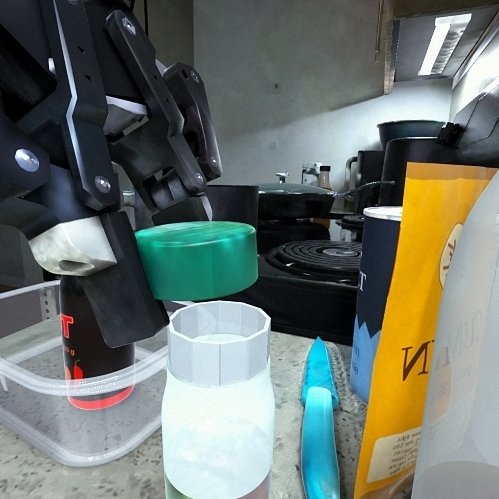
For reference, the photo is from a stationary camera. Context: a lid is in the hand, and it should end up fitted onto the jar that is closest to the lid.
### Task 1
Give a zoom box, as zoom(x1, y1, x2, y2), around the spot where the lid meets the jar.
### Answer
zoom(10, 110, 290, 390)
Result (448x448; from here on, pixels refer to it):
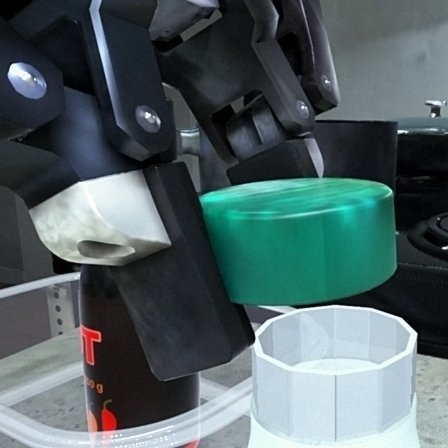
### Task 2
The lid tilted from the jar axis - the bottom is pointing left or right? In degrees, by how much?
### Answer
3° right
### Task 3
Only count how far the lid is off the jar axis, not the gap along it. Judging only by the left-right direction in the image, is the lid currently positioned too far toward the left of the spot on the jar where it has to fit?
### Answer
Yes
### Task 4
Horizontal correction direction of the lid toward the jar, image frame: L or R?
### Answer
R
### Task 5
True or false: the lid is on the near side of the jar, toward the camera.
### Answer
False
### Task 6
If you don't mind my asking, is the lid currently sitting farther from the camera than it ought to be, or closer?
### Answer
farther
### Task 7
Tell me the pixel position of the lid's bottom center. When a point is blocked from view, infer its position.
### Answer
[300, 271]
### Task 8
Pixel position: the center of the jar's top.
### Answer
[335, 335]
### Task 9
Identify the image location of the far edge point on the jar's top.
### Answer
[332, 305]
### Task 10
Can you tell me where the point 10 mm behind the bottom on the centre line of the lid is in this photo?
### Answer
[297, 226]
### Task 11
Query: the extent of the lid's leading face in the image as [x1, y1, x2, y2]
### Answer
[199, 246, 396, 306]
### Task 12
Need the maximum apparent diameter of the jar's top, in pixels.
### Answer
165
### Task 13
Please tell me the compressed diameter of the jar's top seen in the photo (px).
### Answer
69
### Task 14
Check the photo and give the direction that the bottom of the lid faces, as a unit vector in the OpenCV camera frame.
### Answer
[0.03, 0.98, 0.22]
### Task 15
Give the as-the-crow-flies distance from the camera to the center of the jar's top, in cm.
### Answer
12.2 cm
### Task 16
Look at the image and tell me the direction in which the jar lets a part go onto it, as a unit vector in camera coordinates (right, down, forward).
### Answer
[-0.02, 0.98, 0.21]
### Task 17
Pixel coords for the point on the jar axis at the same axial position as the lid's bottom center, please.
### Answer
[335, 274]
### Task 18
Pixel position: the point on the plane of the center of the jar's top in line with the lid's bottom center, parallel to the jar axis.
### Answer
[301, 331]
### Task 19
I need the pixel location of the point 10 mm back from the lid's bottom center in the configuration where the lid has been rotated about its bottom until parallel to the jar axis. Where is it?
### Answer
[300, 226]
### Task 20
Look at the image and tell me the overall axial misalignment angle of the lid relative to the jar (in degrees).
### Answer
3
